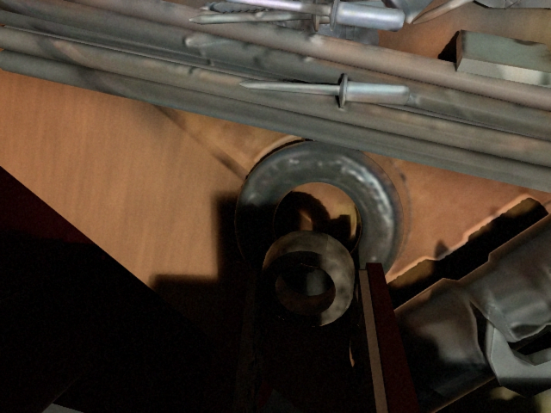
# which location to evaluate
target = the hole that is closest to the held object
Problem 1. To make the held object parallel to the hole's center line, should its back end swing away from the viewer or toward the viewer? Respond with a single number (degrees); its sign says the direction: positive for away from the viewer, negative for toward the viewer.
-10
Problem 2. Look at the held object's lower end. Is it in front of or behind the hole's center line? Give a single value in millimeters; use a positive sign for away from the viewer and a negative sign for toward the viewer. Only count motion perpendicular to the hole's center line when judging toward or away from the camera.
5.8
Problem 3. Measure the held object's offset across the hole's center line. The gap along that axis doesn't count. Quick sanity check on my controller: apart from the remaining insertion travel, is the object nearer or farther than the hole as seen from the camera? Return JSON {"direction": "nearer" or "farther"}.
{"direction": "farther"}
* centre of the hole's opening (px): [315, 229]
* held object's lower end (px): [308, 271]
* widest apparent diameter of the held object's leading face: 93 px
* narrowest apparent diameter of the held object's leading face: 80 px
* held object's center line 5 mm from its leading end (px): [306, 282]
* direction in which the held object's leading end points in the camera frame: [0.17, -0.36, 0.92]
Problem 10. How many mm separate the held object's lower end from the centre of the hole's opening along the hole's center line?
Hard to tell from nearly end-on: probably 13 to 26 mm. A side view would help.
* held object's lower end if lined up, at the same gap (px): [310, 249]
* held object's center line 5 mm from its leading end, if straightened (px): [306, 279]
